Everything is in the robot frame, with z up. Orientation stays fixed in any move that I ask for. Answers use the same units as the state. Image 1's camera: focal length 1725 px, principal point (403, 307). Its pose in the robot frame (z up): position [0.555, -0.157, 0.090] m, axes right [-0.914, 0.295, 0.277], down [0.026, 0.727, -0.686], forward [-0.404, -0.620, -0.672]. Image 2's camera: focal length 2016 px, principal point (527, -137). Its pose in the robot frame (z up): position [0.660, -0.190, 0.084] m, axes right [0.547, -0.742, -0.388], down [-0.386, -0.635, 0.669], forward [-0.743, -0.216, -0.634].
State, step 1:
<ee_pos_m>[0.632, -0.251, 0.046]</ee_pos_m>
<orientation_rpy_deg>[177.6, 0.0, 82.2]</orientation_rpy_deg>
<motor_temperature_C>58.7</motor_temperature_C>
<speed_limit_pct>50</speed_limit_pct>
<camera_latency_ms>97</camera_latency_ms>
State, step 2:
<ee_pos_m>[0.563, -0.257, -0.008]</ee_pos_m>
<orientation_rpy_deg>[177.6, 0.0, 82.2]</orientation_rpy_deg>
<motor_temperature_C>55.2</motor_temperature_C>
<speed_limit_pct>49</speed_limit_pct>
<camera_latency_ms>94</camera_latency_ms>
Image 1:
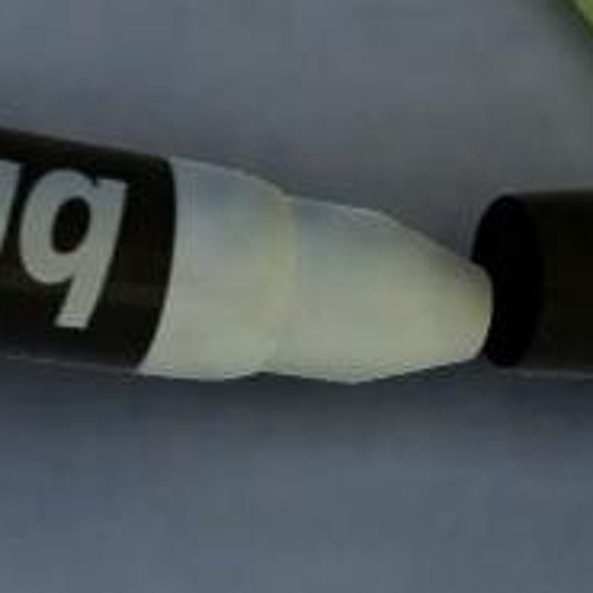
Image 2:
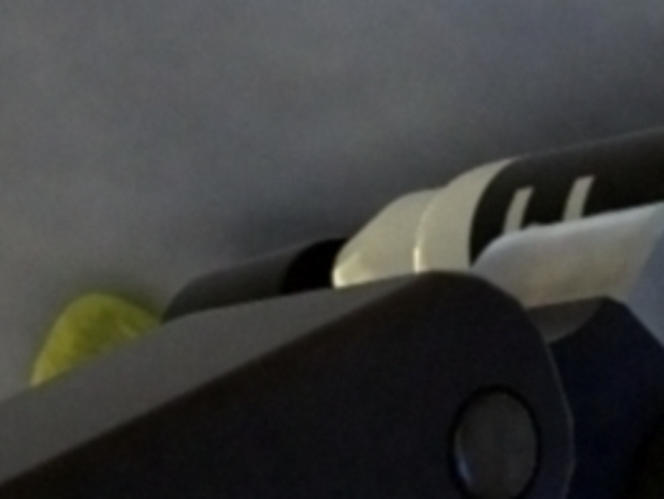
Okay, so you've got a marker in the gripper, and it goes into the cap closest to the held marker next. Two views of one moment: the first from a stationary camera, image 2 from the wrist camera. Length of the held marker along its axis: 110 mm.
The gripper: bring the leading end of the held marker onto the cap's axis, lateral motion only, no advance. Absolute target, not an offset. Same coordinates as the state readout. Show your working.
Now at [0.563, -0.257, -0.008]
Move by [0.000, -0.001, 0.003]
x: 0.563 + 0.000 = 0.563
y: -0.257 - 0.001 = -0.258
z: -0.008 + 0.003 = -0.005
=> [0.563, -0.258, -0.005]
